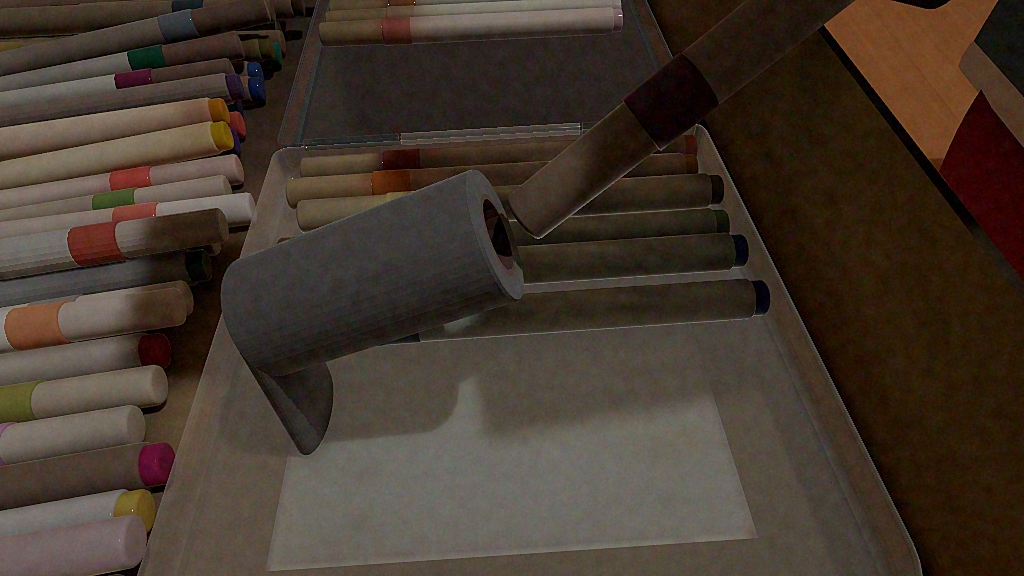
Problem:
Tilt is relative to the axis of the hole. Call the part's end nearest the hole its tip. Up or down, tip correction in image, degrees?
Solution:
Up 18°
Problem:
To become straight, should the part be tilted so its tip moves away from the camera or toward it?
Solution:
It should be tilted so its tip moves toward the camera.
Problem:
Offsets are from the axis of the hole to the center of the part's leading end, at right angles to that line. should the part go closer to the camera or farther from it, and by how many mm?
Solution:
closer to the camera, 4.5 mm
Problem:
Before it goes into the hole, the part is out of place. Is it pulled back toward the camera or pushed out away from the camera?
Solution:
Pushed out
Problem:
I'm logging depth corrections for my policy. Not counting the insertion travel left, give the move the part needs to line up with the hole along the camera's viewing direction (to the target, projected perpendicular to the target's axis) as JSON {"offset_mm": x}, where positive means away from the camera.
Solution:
{"offset_mm": -4.5}
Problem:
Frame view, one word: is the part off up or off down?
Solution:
up
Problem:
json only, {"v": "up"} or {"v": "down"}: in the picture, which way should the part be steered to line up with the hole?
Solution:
{"v": "down"}
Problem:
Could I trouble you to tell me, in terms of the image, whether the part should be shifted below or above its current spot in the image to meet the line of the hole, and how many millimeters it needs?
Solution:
Below, 1.2 mm
